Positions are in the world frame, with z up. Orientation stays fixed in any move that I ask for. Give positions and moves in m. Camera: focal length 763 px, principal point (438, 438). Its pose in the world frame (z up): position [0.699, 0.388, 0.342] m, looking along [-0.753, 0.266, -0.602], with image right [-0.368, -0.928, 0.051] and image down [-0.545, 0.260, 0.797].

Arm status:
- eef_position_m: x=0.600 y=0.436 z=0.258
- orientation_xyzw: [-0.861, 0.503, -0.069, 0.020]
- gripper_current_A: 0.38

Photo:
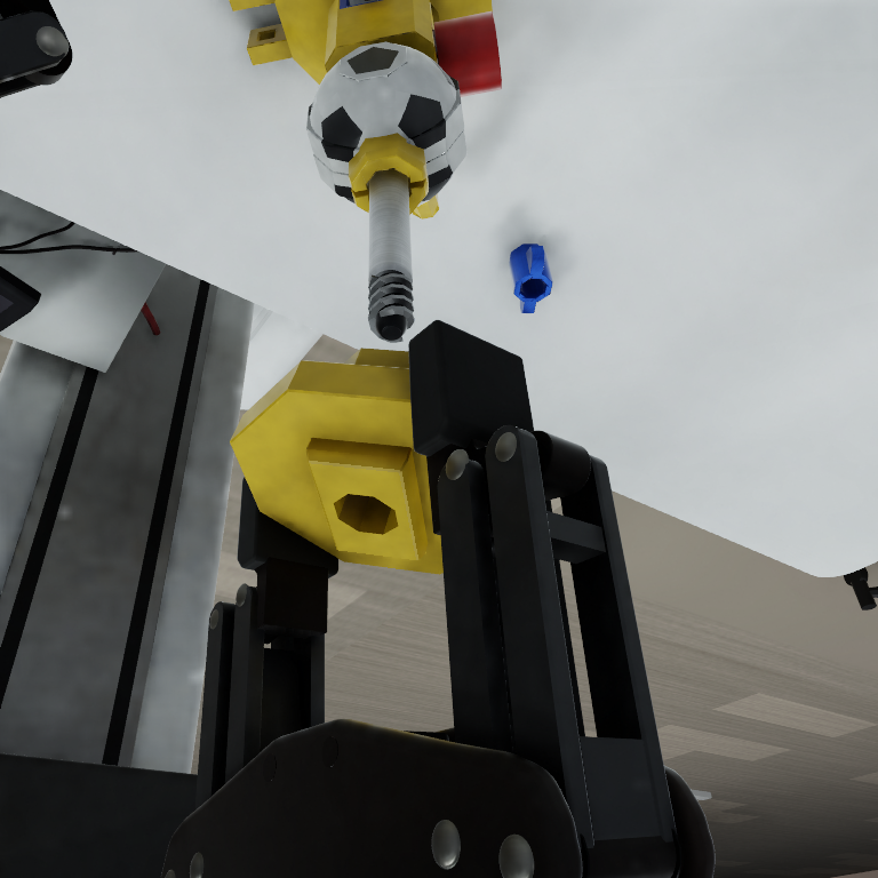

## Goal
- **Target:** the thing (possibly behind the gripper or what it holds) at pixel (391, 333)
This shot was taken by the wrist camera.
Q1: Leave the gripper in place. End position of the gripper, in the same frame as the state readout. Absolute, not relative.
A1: x=0.600 y=0.436 z=0.258
